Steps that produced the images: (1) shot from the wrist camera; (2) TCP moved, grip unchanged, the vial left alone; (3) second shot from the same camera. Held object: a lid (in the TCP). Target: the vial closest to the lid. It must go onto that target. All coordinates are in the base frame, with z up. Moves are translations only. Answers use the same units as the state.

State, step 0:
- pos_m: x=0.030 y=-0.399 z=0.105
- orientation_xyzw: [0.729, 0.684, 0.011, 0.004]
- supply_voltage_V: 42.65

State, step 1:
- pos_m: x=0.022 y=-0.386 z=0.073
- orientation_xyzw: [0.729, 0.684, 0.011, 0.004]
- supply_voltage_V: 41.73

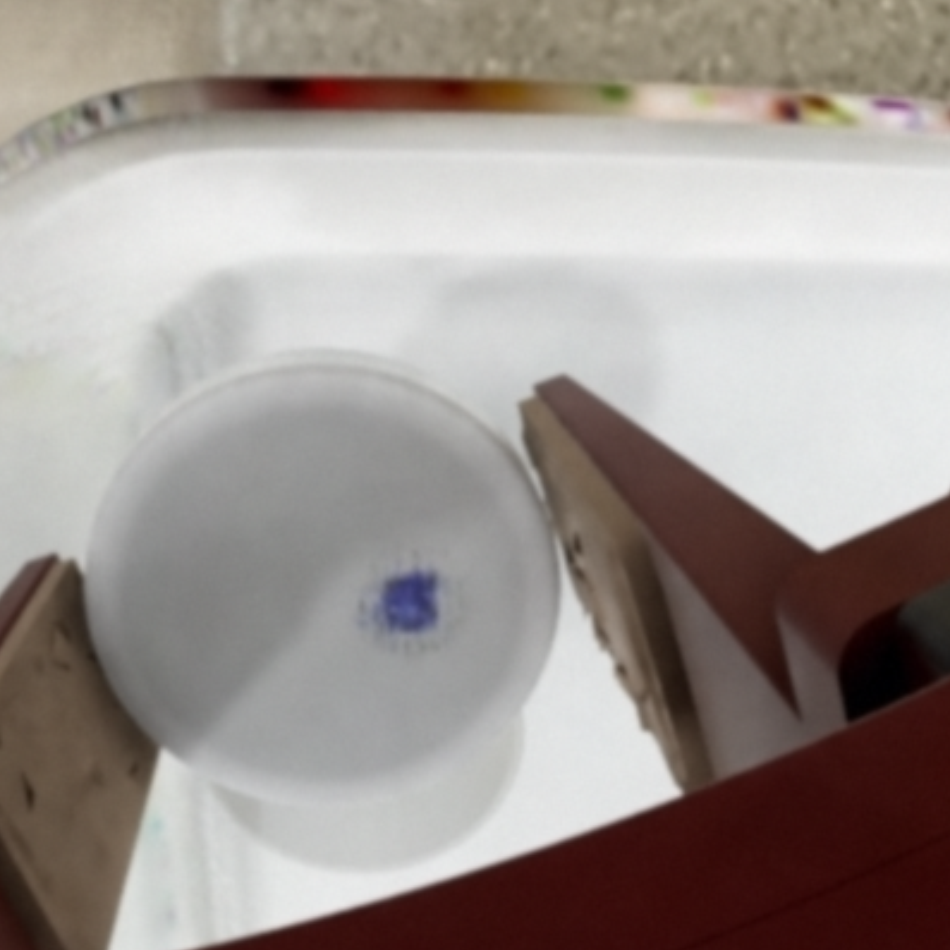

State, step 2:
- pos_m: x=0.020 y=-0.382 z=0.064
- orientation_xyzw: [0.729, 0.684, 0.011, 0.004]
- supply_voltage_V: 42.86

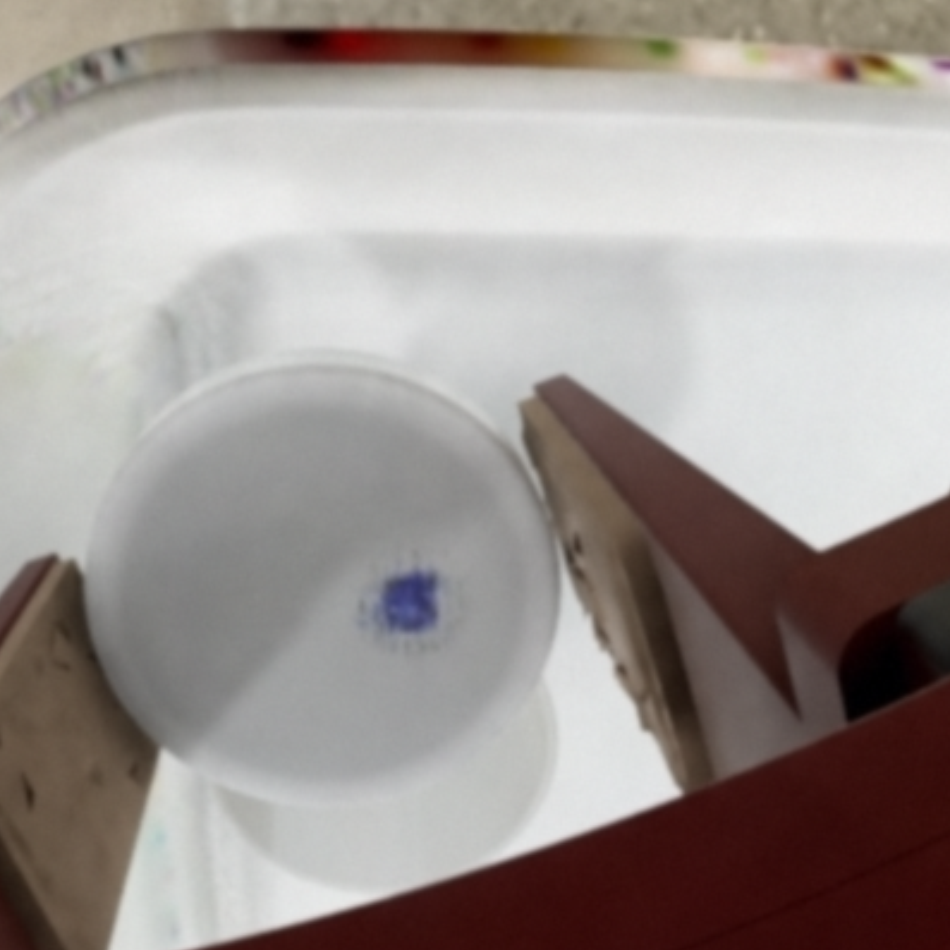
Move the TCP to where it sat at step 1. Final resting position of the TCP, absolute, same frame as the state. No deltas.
x=0.022 y=-0.386 z=0.073
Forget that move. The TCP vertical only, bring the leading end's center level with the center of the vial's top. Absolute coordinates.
x=0.020 y=-0.382 z=0.056
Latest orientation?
[0.729, 0.684, 0.011, 0.004]
